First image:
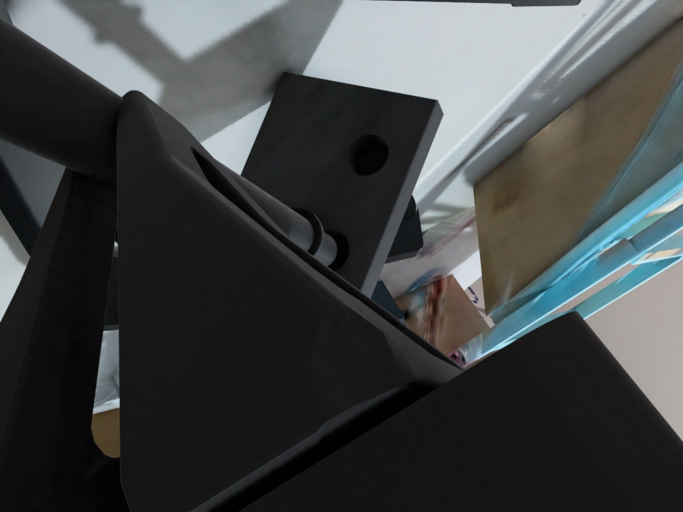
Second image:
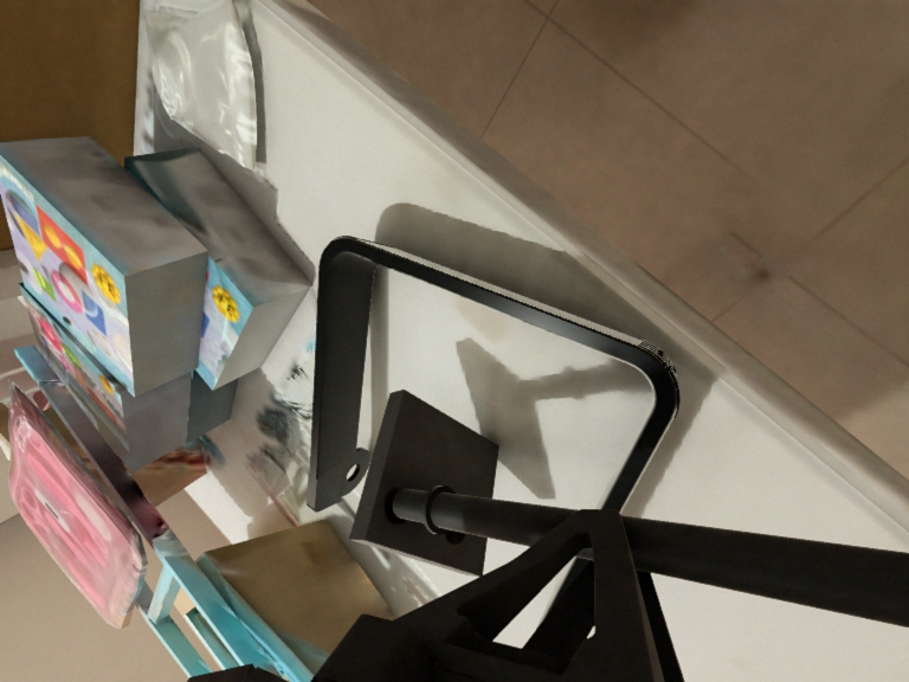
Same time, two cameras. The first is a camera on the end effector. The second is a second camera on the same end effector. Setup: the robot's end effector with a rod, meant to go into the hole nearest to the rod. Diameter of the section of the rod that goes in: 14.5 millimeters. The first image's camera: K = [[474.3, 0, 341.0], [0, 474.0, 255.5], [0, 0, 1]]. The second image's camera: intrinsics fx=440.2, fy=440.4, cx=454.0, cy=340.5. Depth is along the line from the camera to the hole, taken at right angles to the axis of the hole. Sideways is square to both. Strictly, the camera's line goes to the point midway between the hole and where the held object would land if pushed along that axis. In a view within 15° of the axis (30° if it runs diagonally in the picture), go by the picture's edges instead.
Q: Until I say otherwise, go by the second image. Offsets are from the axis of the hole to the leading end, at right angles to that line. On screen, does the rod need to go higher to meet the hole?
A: No
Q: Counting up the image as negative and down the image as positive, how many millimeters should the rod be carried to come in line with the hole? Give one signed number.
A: +1 mm
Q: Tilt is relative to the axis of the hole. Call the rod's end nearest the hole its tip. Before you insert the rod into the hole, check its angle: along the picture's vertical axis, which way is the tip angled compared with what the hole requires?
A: Up
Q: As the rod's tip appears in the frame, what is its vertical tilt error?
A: Tip tilted up
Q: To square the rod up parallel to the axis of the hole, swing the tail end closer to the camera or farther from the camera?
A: Farther
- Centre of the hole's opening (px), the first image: x=328, y=250
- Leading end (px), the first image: x=320, y=250
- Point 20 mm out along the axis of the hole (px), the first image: x=307, y=239
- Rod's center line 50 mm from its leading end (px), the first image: x=269, y=223
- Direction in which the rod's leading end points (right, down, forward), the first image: [0.29, 0.16, 0.94]
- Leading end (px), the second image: x=404, y=503
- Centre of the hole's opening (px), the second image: x=398, y=504
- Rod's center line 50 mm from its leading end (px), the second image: x=474, y=515
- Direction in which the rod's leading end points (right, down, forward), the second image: [-0.70, 0.15, 0.70]
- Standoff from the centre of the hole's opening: 6 mm
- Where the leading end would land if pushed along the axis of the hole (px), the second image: x=396, y=503
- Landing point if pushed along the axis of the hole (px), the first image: x=326, y=253
